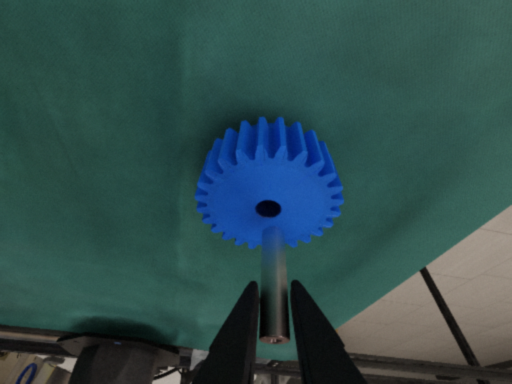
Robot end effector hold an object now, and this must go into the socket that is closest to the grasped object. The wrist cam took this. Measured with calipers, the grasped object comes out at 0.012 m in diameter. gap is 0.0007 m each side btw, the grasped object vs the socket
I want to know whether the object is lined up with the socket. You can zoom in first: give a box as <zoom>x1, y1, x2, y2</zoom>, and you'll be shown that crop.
<zoom>170, 170, 330, 330</zoom>
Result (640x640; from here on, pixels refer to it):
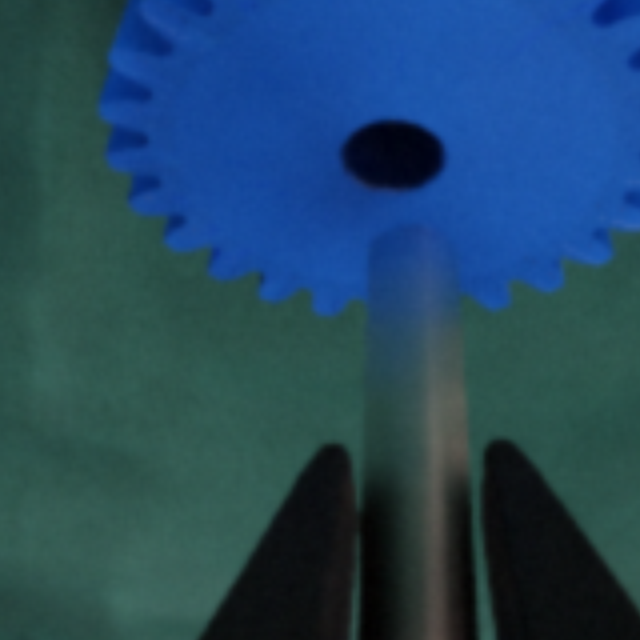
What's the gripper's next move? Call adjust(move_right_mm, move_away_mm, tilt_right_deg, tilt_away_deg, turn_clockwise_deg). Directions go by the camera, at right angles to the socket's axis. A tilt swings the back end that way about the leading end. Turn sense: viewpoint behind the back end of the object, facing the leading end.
adjust(-2.6, -6.2, 0, -3, 0)
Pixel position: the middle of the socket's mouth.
(392, 158)
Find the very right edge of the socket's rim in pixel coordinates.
(442, 157)
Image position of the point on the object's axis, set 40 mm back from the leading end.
(416, 571)
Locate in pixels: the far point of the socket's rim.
(393, 191)
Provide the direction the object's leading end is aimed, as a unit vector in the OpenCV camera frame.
[0.04, -0.71, 0.70]
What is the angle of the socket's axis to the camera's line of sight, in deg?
47°
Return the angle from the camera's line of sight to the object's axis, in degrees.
55°
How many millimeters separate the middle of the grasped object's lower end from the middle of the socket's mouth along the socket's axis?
10.9 mm
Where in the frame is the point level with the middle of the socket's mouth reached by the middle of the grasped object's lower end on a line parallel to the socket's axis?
(411, 188)
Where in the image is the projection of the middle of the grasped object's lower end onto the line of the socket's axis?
(392, 220)
